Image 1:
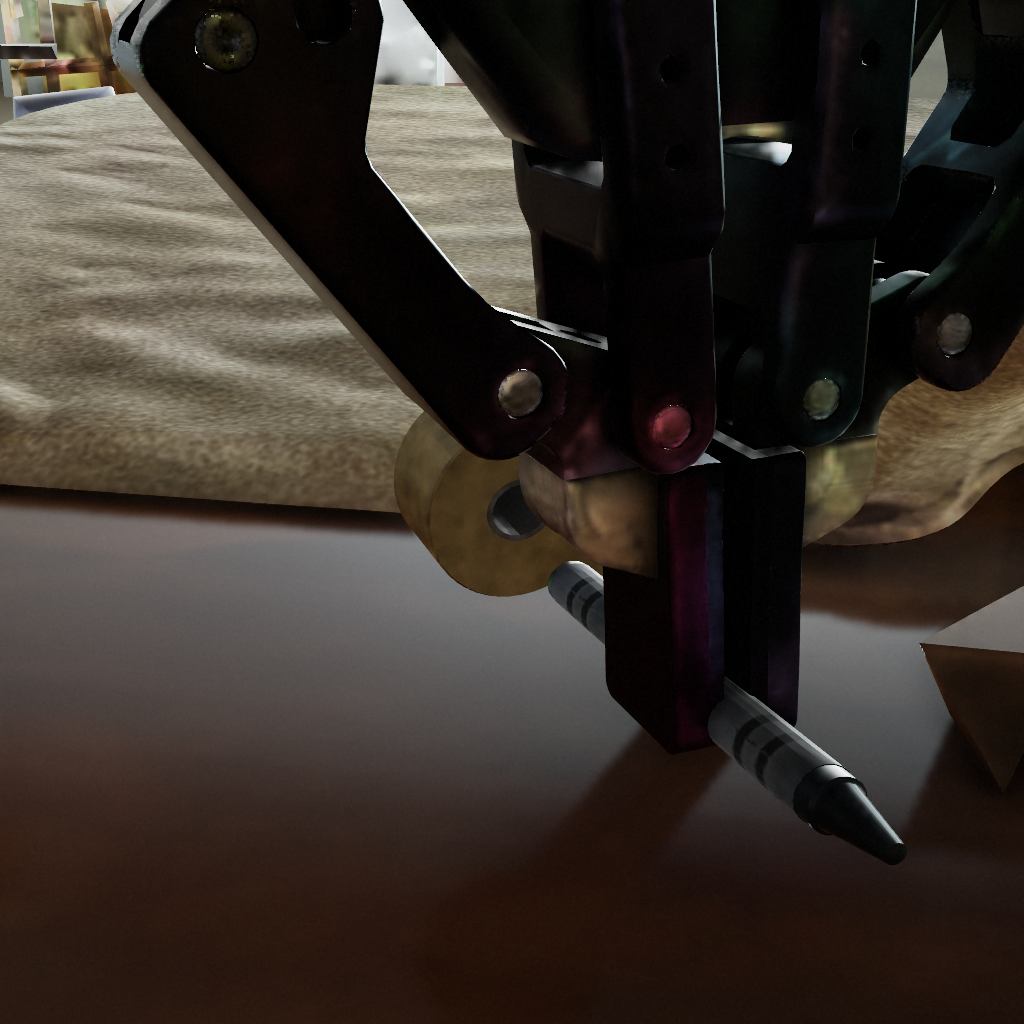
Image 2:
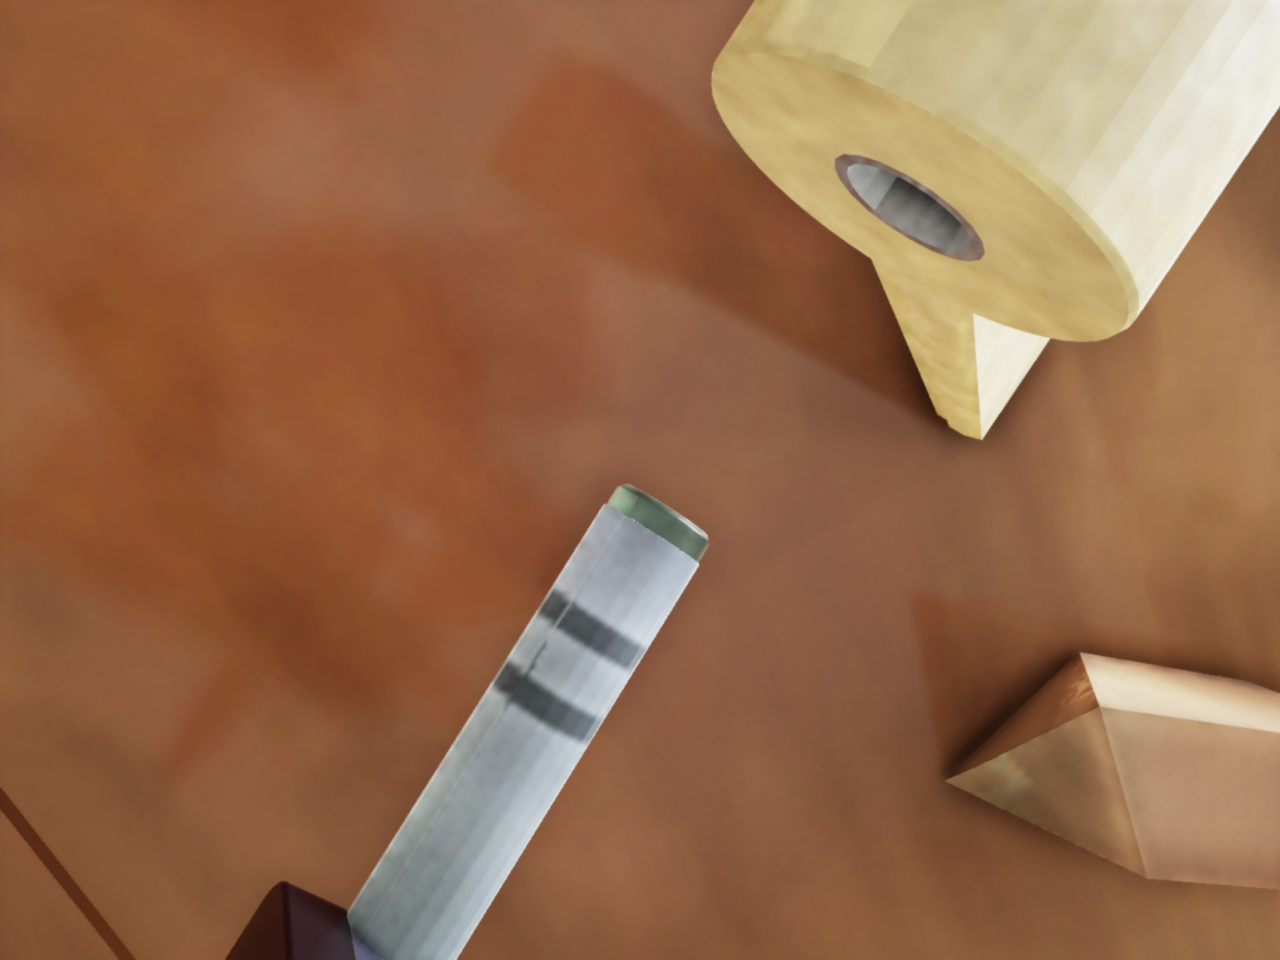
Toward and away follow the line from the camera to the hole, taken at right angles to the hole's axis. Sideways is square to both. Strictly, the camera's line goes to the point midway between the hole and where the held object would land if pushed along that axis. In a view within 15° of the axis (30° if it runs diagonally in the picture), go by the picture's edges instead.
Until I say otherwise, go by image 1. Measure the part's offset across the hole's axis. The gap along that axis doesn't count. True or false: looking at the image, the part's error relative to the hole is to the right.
False
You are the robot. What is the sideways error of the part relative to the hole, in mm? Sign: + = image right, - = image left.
-2.2 mm
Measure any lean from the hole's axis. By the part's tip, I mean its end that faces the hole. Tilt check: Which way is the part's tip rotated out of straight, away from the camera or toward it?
The tip is rotated 6° away from the camera.
